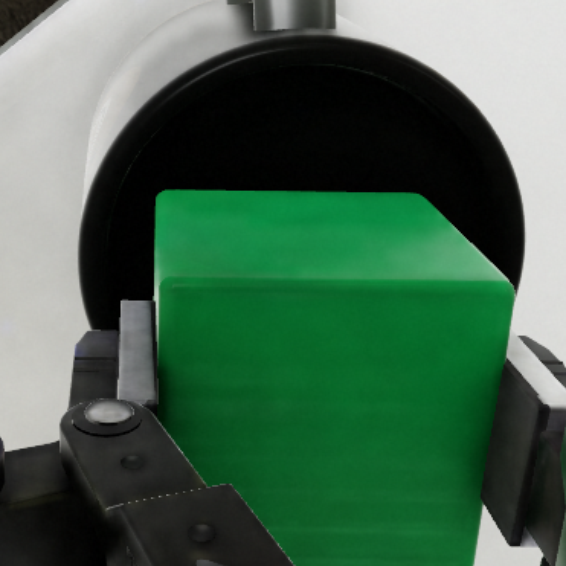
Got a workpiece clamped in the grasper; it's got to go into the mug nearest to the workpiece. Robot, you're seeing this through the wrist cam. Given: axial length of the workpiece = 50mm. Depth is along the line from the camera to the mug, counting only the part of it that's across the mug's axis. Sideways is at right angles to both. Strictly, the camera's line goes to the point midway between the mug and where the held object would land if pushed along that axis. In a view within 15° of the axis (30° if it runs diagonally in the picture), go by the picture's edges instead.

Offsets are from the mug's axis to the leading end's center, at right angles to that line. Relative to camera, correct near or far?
Near
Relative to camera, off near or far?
Far
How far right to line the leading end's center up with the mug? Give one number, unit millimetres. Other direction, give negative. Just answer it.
+7
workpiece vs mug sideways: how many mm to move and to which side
7 mm, right
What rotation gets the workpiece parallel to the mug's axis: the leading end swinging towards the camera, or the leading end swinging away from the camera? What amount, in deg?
0 degrees
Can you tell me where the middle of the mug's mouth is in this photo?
(302, 268)
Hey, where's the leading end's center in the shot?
(281, 312)
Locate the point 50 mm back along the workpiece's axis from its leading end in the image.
(327, 443)
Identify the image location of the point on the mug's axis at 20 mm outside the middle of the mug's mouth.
(321, 306)
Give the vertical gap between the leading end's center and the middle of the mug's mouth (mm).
2 mm
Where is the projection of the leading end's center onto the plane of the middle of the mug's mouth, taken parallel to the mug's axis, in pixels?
(280, 309)
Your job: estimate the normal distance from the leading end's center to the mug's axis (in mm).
9 mm
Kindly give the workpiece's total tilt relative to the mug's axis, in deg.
1 degree
